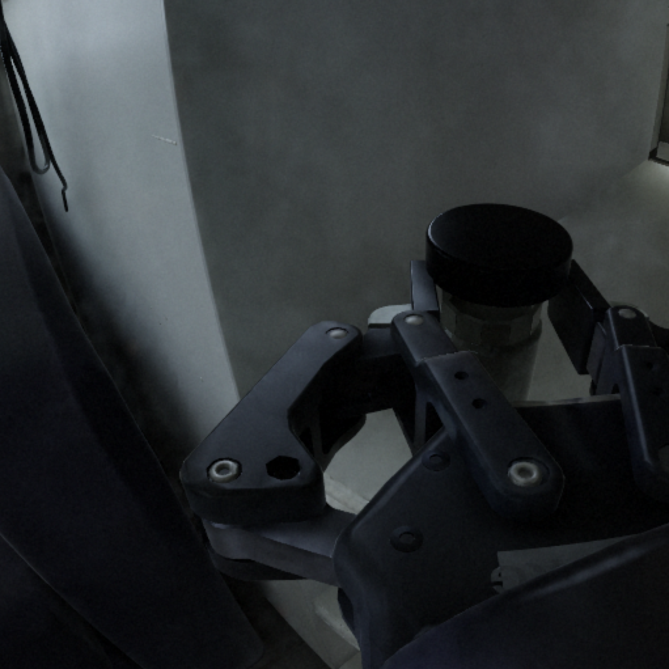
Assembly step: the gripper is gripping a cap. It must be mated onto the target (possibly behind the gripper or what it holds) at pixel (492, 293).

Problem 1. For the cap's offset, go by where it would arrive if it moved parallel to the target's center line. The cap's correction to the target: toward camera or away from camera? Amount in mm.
Away from camera, 24.9 mm.

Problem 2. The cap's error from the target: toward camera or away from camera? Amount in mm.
Toward camera, 24.9 mm.
